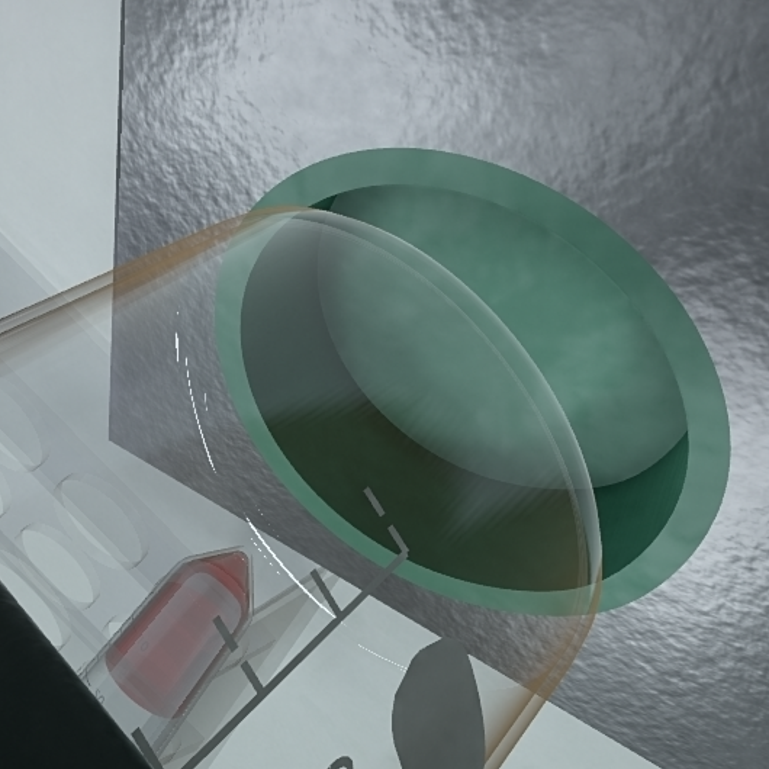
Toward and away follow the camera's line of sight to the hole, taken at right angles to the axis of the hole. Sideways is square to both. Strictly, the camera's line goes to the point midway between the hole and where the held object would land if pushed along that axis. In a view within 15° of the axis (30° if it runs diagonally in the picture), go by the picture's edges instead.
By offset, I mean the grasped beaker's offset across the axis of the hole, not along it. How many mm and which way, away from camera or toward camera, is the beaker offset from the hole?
6.1 mm toward the camera.
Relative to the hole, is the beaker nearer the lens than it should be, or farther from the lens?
Nearer
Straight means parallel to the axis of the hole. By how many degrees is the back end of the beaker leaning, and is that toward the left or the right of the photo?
12°, toward the left.
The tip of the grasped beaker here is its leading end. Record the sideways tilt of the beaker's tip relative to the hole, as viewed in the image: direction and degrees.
Right, 12°
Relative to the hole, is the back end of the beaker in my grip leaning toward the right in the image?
No
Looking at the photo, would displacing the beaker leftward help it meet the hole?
No
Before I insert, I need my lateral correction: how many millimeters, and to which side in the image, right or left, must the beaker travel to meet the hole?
4.9 mm, right
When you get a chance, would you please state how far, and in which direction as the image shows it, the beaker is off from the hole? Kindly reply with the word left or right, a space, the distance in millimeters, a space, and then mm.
left 4.9 mm
